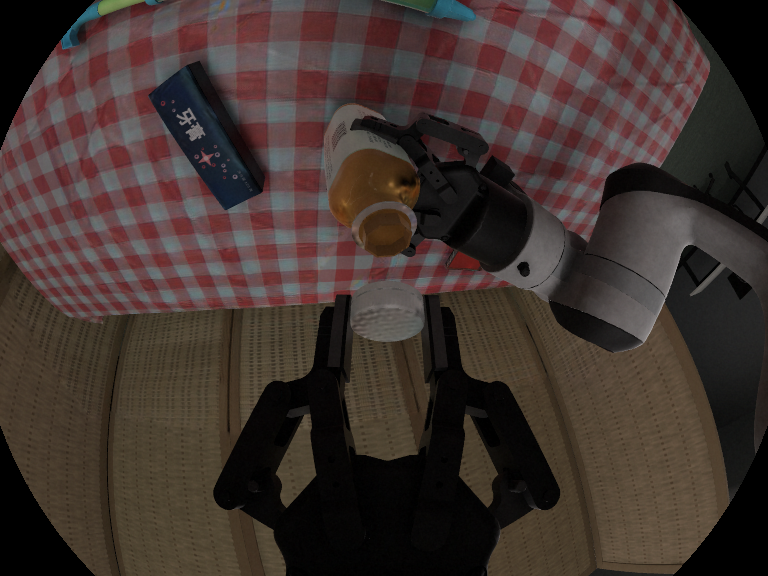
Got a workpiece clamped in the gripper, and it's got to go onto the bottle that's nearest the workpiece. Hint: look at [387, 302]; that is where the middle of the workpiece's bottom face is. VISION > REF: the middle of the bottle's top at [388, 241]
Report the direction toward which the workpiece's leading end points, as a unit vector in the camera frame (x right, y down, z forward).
[0.00, -0.80, 0.59]
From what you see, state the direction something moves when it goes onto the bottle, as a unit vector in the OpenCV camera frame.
[-0.19, -0.80, 0.57]
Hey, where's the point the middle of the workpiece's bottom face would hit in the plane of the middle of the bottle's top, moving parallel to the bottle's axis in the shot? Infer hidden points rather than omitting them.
[372, 239]
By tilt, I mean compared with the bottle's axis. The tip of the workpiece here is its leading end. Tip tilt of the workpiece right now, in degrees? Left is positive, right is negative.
-11°
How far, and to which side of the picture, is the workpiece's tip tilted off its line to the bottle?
11° to the right
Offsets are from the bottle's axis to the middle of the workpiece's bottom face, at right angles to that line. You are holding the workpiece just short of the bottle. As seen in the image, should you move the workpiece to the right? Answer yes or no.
Yes
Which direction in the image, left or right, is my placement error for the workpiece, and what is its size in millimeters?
Left, 9.0 mm
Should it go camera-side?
No.
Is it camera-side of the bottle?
Yes.
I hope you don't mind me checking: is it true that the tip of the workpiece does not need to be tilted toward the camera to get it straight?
No
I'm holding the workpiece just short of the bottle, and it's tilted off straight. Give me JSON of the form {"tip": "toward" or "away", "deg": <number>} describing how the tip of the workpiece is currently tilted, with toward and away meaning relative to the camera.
{"tip": "away", "deg": 3}
